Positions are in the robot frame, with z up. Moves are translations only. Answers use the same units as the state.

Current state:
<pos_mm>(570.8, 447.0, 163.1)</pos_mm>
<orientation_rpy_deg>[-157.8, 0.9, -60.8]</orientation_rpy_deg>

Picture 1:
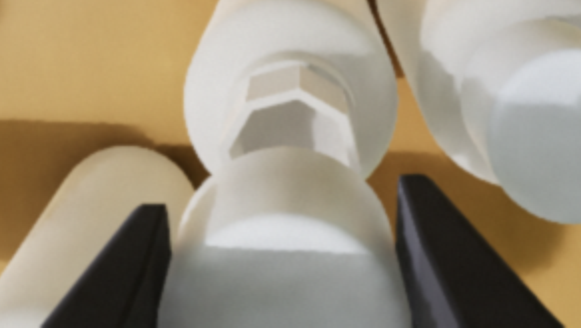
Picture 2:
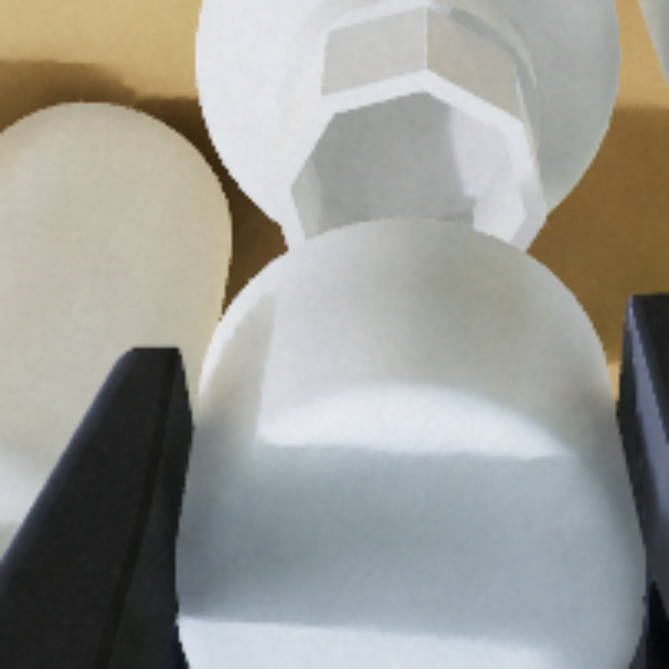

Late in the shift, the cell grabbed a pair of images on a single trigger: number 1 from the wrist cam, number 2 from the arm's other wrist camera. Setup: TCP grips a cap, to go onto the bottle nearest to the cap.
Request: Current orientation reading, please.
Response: [-157.8, 0.9, -60.8]
